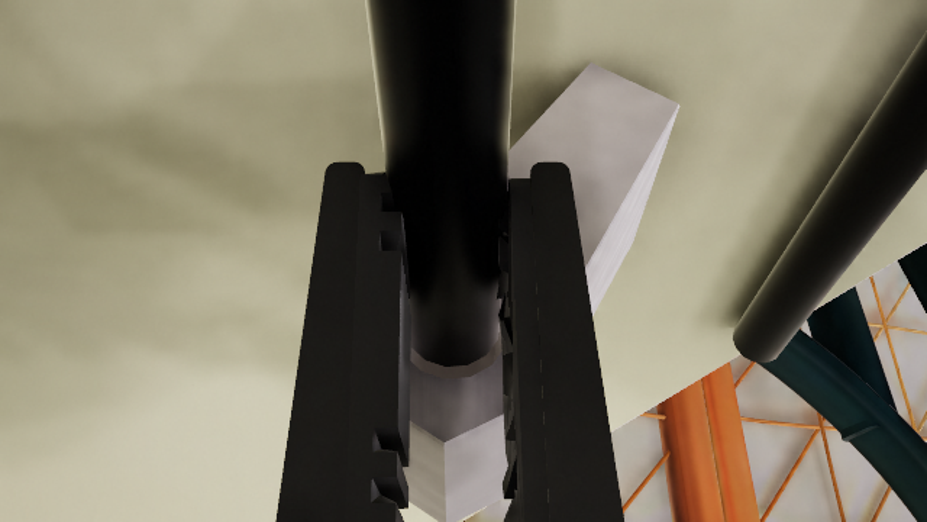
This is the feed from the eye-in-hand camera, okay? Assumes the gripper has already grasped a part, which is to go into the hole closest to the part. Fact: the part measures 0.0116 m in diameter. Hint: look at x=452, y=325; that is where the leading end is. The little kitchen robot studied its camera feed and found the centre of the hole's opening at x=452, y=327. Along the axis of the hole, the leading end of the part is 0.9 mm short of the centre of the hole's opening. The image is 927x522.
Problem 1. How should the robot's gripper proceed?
Tilt the part's rear end 6° closer to the camera, pivoting on its leading end. Then guide it straight in.
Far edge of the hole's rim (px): x=452, y=279
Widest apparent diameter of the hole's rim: 110 px
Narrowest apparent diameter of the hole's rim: 98 px
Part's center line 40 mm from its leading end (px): x=443, y=65
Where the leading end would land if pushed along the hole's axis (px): x=452, y=328
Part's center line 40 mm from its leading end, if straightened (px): x=452, y=99
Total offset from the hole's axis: 0 mm
